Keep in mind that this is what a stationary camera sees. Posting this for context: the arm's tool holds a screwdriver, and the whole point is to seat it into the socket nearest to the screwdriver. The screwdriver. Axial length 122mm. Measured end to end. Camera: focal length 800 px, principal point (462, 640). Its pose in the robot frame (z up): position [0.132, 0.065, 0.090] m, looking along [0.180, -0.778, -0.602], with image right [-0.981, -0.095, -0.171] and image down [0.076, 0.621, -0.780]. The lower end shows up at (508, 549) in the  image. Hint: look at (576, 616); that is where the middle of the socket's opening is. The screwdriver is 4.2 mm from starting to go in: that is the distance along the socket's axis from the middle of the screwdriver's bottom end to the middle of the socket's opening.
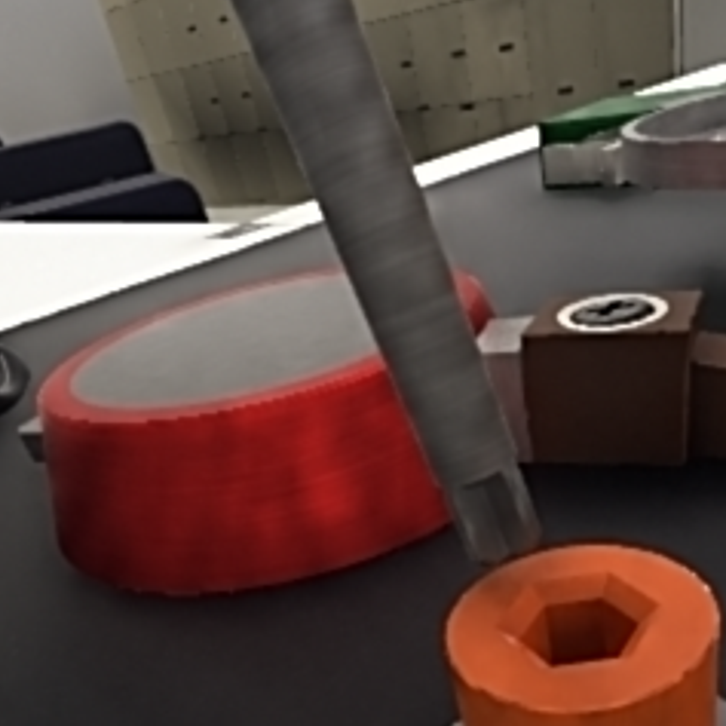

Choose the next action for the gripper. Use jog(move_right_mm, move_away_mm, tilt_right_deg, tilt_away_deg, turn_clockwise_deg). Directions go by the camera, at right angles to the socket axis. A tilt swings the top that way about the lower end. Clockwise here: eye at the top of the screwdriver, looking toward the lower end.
jog(6.2, -8.3, 12, -7, 0)
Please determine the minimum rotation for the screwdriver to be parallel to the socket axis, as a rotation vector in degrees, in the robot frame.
[-5, -12, 0]
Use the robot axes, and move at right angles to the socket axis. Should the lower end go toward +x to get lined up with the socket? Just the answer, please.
no
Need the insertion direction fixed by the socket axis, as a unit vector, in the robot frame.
[0.00, 0.00, -1.00]
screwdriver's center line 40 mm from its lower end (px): (350, 149)
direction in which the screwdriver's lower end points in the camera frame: [0.36, 0.80, 0.47]
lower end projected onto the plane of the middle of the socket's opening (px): (513, 580)
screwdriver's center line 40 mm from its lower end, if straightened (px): (439, 120)
